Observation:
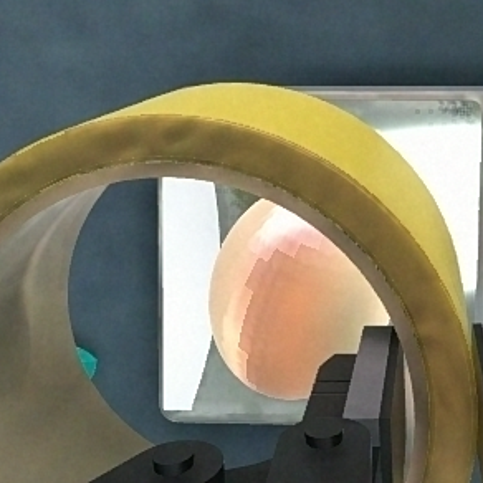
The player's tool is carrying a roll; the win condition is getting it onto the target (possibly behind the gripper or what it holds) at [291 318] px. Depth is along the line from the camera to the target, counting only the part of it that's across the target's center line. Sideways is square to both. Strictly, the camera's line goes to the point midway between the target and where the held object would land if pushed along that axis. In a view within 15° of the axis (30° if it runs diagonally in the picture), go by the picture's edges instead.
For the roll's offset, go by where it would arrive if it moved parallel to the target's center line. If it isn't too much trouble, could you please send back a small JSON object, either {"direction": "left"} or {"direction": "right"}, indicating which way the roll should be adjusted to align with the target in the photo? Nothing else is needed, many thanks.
{"direction": "right"}
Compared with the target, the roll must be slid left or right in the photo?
Right
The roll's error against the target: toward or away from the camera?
Toward
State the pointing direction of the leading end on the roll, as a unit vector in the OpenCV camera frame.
[0.06, -0.10, 0.99]
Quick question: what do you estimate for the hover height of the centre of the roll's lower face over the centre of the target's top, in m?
0.0120 m
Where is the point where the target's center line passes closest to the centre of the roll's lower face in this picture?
[283, 337]
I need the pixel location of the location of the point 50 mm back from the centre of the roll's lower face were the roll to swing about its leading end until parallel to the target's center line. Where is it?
[179, 406]
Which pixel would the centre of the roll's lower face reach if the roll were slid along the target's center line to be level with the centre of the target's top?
[251, 286]
